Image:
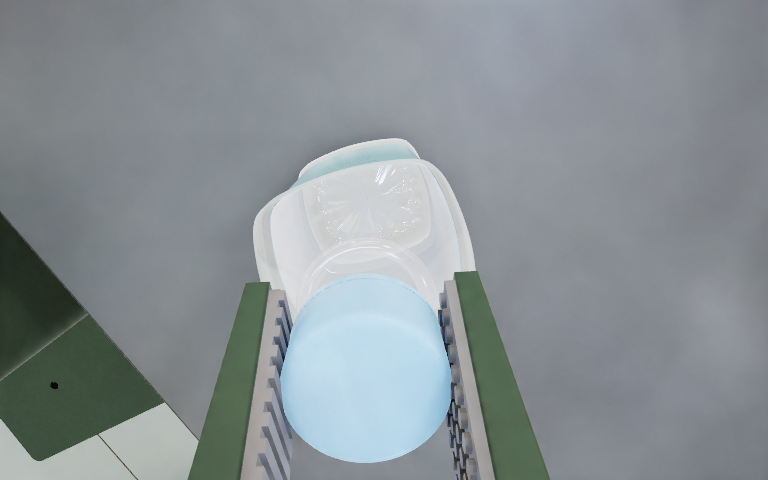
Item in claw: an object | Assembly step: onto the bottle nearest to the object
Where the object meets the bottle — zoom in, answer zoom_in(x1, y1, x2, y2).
zoom_in(210, 160, 490, 440)
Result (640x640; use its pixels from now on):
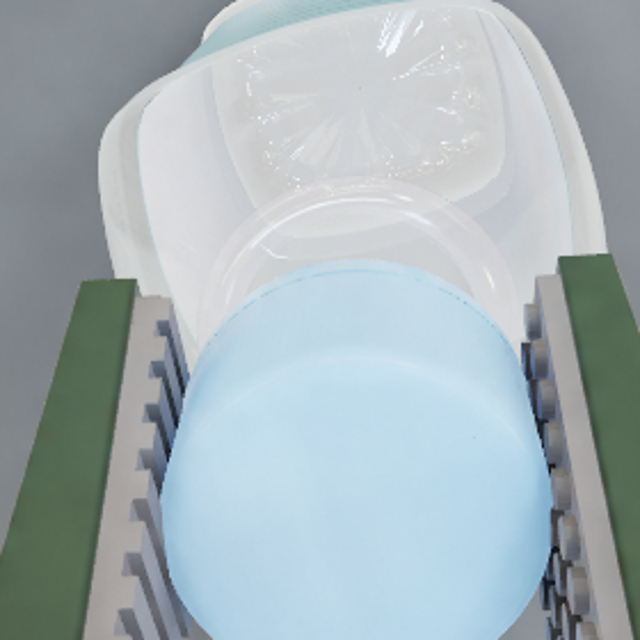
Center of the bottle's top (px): [359, 335]
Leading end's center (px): [358, 416]
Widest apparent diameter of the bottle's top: 327 px
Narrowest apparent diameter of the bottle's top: 300 px
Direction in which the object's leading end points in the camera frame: [-0.03, -0.30, 0.95]
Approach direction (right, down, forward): [-0.03, -0.25, 0.97]
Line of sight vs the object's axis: 29°
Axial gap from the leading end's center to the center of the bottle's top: 13.9 mm
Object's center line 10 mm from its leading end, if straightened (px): [357, 469]
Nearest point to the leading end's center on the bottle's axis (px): [359, 393]
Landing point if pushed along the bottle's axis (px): [358, 356]
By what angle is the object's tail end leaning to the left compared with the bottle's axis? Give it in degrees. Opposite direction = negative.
0
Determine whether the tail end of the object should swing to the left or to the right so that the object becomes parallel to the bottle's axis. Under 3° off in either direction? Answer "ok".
ok
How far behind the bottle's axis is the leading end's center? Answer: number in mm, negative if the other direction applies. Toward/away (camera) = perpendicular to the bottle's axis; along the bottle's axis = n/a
2.3
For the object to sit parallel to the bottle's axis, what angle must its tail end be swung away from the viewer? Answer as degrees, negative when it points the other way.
-3
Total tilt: 3°
